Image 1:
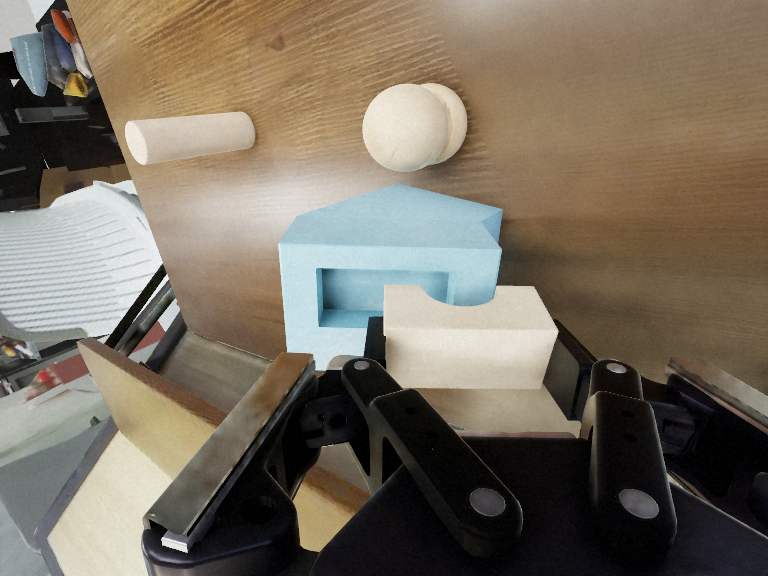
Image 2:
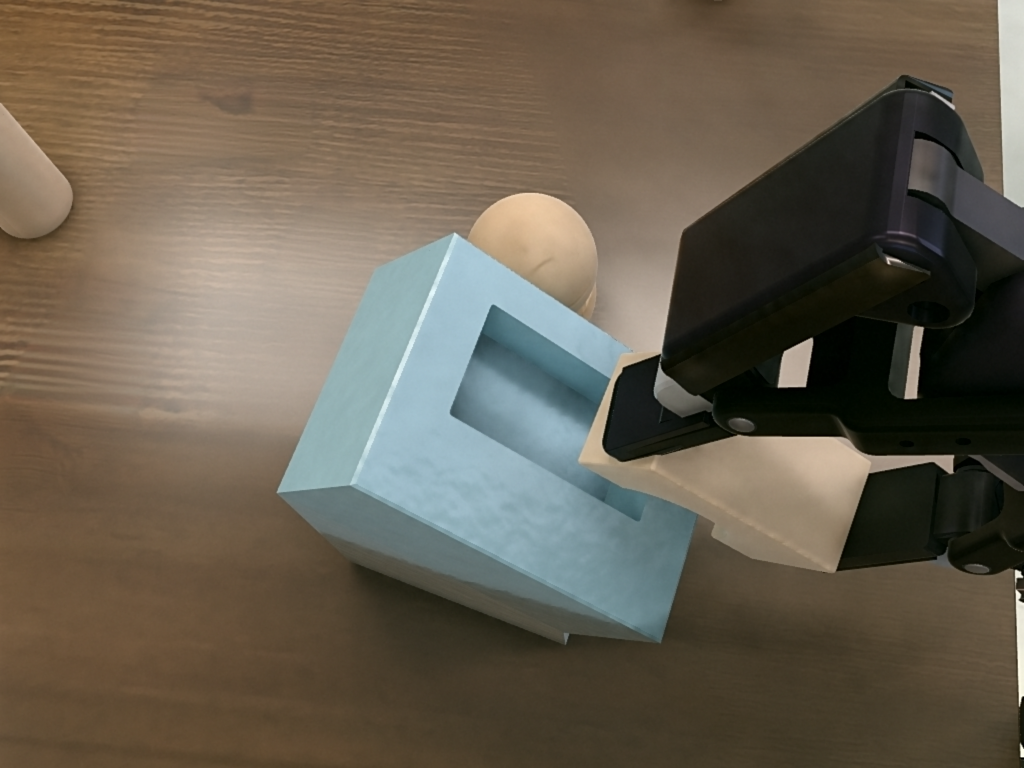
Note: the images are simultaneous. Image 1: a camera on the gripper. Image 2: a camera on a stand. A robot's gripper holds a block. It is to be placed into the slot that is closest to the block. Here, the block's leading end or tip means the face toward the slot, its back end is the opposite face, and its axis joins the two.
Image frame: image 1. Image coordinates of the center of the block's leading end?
(455, 313)
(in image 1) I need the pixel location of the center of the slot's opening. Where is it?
(385, 300)
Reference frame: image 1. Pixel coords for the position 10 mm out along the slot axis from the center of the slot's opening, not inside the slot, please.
(385, 311)
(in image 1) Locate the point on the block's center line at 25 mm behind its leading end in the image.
(464, 353)
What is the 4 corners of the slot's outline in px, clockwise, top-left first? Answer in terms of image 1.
(315, 267), (457, 271), (450, 330), (318, 327)
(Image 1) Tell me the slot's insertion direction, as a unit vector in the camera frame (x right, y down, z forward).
[-0.01, -0.43, 0.90]
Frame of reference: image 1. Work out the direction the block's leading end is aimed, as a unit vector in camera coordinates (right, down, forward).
[0.00, -0.55, 0.84]
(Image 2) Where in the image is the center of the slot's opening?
(568, 416)
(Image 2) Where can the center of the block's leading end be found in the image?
(688, 459)
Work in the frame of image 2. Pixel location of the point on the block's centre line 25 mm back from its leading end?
(757, 464)
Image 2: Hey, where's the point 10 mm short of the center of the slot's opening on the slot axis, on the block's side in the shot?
(592, 412)
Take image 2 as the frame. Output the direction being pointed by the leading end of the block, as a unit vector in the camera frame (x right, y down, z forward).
[-0.50, 0.01, 0.86]
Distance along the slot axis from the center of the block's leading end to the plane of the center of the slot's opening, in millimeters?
13 mm
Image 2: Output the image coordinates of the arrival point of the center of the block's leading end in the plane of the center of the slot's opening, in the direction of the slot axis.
(654, 462)
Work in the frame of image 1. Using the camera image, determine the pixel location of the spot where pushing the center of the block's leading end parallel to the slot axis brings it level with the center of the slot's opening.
(450, 299)
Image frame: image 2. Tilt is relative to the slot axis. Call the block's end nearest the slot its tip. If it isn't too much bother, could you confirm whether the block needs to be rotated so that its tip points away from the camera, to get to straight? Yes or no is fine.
No
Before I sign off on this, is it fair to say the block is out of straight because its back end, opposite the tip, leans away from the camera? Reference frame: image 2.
No
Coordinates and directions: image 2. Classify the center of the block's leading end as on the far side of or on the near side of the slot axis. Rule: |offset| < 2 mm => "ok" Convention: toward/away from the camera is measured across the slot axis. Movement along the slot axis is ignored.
far side
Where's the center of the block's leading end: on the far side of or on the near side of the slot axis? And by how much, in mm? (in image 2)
far side, 26 mm
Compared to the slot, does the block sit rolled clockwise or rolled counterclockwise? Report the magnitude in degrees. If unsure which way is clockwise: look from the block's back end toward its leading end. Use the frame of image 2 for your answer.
counterclockwise, 1 degree
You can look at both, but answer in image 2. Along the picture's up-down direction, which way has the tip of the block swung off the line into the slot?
Upward
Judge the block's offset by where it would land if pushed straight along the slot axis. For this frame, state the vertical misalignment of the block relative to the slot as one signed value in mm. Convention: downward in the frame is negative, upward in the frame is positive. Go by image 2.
-14 mm
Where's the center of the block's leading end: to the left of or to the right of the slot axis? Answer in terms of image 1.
right
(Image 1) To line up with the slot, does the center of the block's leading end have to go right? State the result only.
no
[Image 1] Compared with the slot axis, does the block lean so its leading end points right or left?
right
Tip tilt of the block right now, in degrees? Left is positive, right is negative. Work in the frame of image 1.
-2°
